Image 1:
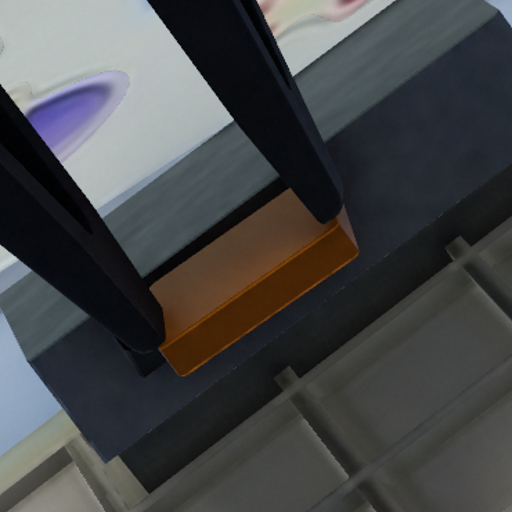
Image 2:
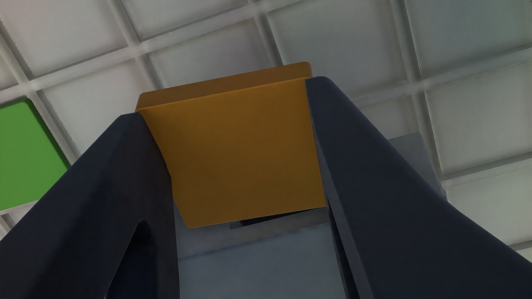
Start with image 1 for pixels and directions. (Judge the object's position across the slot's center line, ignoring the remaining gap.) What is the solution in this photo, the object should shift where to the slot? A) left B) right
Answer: A

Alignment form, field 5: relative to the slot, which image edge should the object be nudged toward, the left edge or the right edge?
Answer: Left edge

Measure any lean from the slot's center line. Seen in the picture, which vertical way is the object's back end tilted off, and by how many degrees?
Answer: Down, 5°

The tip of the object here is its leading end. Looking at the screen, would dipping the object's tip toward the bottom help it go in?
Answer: Yes

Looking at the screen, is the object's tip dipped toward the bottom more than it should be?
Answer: No

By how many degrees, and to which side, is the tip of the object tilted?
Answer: 5° to the right

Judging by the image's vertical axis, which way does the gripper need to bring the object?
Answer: Down

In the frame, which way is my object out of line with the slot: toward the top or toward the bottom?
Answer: top
